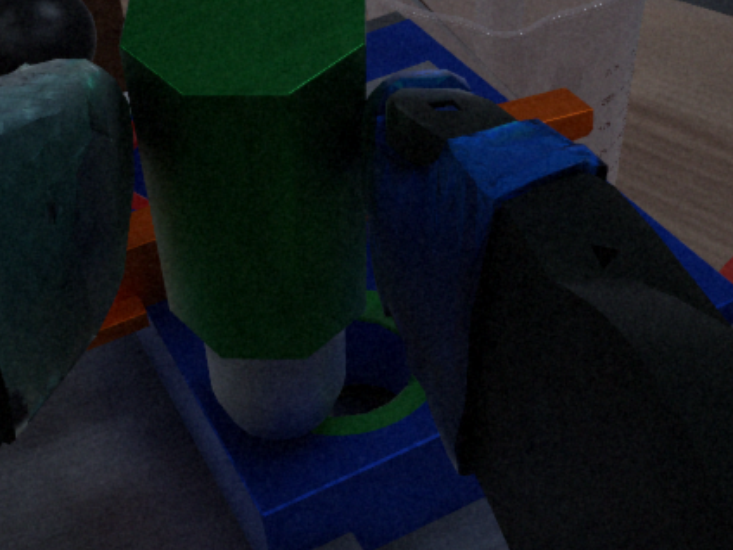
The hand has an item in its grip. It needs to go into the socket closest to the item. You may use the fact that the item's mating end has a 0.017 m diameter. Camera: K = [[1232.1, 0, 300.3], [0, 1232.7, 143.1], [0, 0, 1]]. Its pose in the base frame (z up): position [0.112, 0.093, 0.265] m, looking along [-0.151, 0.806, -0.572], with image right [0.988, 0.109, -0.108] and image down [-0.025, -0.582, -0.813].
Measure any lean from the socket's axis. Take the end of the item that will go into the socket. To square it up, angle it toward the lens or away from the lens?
Toward the lens
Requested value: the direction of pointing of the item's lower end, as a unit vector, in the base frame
[-0.09, 0.18, -0.98]
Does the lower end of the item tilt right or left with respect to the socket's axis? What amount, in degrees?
2.8 deg left
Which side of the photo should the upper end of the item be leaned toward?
The left.
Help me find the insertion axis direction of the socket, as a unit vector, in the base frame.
[0.00, 0.00, -1.00]
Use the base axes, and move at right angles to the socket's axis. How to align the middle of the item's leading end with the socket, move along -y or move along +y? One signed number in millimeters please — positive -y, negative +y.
-8.1
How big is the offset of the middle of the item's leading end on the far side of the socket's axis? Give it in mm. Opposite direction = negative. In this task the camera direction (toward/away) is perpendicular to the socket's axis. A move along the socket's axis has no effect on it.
-6.4
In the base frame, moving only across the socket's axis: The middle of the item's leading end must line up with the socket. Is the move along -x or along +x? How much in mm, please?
7.4 mm +x
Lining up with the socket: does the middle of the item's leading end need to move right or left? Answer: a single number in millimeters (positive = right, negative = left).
8.9
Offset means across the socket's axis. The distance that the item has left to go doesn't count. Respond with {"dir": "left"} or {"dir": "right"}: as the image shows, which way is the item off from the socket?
{"dir": "left"}
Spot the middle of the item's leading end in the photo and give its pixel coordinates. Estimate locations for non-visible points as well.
(279, 391)
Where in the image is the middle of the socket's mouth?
(343, 357)
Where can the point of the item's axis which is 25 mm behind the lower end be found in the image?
(268, 271)
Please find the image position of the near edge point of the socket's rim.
(353, 413)
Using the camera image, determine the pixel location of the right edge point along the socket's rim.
(417, 346)
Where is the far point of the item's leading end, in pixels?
(274, 343)
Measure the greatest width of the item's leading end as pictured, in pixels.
117
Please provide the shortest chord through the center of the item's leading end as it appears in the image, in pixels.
100
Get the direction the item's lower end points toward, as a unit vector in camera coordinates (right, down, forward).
[0.04, 0.69, 0.72]
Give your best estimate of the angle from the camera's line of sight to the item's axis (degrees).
32.5
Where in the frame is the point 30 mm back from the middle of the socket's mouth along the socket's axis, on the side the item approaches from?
(321, 178)
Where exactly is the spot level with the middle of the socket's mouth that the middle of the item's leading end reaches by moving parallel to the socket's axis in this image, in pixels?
(281, 402)
